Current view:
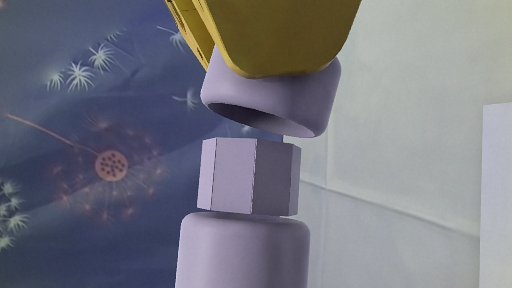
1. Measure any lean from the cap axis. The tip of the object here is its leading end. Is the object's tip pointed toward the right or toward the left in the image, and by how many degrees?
Toward the left, 11°
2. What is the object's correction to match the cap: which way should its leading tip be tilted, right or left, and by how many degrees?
Right, 11 degrees
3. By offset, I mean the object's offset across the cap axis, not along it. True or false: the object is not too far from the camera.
False
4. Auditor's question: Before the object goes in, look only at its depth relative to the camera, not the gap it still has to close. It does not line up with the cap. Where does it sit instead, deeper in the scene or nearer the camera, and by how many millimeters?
Deeper in the scene, 2.6 mm
